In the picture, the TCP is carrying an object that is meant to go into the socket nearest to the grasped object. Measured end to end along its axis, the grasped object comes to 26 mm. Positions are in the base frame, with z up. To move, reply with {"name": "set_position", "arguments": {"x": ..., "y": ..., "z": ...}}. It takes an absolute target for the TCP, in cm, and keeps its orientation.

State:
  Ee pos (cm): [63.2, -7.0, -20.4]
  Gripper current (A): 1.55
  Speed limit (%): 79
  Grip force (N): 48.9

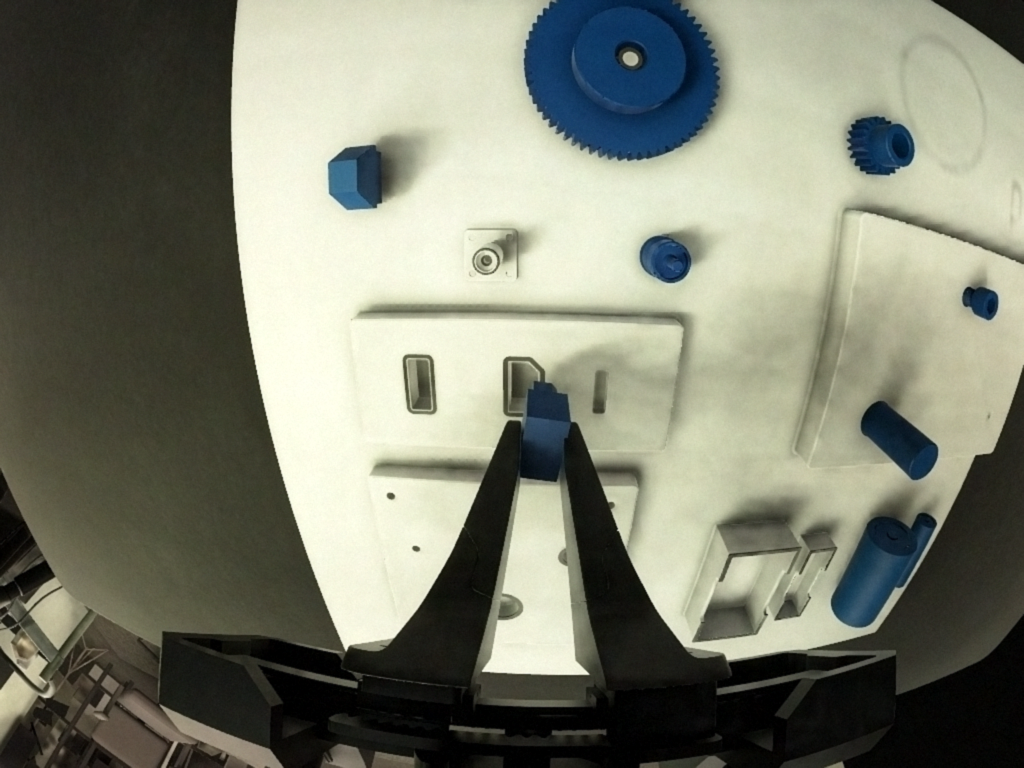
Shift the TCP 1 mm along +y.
{"name": "set_position", "arguments": {"x": 63.2, "y": -6.9, "z": -20.4}}
